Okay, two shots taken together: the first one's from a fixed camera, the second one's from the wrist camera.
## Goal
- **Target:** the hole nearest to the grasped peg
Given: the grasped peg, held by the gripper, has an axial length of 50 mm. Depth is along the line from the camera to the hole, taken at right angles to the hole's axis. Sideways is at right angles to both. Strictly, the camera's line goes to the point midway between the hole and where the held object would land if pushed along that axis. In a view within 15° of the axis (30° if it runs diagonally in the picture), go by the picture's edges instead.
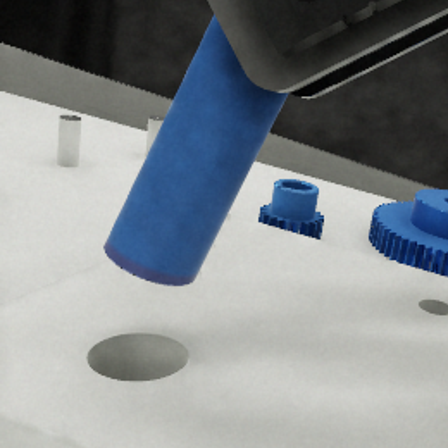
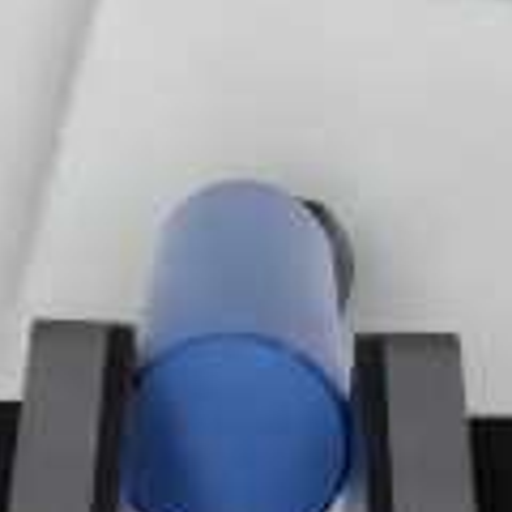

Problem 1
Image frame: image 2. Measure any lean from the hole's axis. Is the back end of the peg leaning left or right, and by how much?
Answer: Right, 8°
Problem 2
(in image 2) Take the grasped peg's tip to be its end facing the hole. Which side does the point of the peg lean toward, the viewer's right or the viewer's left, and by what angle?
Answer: The viewer's left, 8°
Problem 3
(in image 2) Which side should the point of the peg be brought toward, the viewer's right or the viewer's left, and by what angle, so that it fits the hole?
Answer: The viewer's right, 8°
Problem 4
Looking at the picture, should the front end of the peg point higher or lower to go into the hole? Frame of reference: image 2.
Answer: lower
